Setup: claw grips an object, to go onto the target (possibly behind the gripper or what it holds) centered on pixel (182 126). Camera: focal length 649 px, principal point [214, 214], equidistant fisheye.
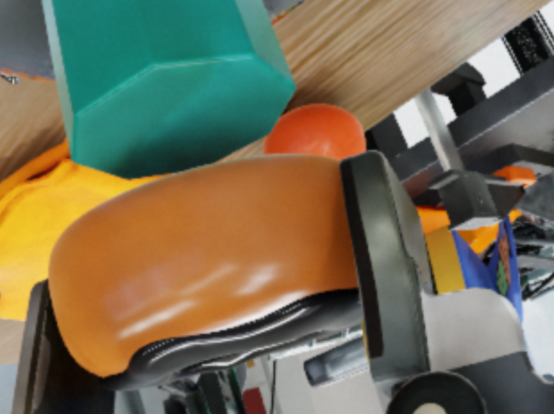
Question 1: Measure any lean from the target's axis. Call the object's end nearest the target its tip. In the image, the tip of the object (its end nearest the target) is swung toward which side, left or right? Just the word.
right
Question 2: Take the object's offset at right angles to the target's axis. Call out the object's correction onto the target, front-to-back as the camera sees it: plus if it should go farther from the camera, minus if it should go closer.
-14.8 mm
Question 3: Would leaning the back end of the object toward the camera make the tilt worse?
No
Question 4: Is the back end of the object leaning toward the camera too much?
No
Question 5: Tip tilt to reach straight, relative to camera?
5° away from the camera.
